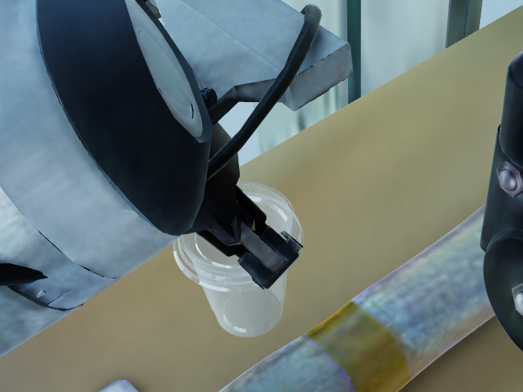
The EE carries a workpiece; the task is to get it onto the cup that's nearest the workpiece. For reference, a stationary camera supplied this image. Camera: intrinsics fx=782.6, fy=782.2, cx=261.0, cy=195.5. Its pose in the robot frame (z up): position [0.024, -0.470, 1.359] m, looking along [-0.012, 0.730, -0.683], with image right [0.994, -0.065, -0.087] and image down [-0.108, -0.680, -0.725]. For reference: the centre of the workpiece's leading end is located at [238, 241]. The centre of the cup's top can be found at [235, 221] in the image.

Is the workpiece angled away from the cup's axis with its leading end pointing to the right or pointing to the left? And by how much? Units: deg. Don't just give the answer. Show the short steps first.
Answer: Leading end at [238, 241]
10 mm back along its center line: [237, 231]
If it were straight, that would be at [236, 231]
The difference has a component of 0.4 px to the right
At about 1.39 px/mm, that's 0.4 / 1.39 = 0.3 mm
Its top leans asin(0.3 / 10) = 2° that way, so its leading end points to the left
Answer: Left, 2°
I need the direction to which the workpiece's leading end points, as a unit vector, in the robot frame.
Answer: [-0.03, 0.01, -1.00]
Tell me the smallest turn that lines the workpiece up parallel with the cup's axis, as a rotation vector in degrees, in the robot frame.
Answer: [-1, -2, 0]
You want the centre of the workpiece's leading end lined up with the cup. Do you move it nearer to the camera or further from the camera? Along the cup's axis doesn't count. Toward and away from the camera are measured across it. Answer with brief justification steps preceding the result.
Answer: Leading end at [238, 241], cup at [235, 221]
Gap along the axis ≈ 5.1 mm
Pushed straight on, it lands at [239, 246]
Its miss has a component of 24.6 px nearer to the camera
Scale that way ≈ 0.96 px/mm
Offset = 24.6 / 0.96 = 25.6 mm
Answer: Further
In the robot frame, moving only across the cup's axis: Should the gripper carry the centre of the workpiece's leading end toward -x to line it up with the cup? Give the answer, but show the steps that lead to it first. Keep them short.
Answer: Move to the right ≈ 0.2 mm, along [1.00, 0.07, 0.00]
Move further from the camera ≈ 25.6 mm, along [-0.07, 1.00, 0.00]
x: 0.2 × 1.0 + 25.6 × -0.07 = -1.6 mm
Answer: Yes
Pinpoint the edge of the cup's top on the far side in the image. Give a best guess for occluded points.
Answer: [229, 182]
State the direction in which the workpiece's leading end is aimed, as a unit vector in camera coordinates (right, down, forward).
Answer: [0.06, 0.72, 0.69]
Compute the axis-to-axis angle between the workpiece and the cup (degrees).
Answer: 2°
